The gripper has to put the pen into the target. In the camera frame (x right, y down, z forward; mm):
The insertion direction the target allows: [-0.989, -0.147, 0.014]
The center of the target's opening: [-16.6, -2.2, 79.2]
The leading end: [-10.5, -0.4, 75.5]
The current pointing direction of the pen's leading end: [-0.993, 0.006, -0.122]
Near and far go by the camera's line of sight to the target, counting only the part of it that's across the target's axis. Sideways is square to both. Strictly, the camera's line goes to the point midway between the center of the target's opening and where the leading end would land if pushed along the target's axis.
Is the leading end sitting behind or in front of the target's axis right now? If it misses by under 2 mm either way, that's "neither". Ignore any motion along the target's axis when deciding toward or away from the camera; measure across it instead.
In front
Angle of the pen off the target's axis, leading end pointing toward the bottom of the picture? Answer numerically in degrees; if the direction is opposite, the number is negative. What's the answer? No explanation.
9
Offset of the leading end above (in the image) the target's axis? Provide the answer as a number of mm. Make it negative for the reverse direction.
-1.0
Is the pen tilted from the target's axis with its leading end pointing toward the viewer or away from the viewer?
Toward
